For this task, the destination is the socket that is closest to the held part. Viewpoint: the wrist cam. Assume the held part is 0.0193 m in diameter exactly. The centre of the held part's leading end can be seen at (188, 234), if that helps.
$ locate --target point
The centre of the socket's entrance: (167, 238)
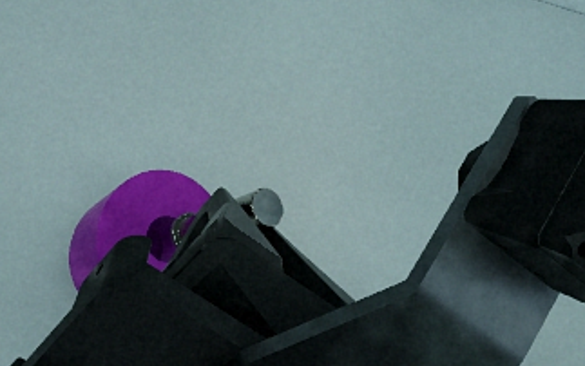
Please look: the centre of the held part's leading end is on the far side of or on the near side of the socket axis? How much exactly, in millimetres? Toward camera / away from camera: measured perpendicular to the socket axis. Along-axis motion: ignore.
far side, 1.7 mm
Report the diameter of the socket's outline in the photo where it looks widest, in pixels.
47 px
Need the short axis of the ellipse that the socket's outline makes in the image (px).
41 px
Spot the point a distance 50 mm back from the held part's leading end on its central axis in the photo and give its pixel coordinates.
(246, 214)
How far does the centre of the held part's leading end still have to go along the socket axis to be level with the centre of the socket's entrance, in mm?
20.3 mm
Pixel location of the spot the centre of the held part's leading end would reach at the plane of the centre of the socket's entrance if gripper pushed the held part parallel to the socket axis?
(171, 241)
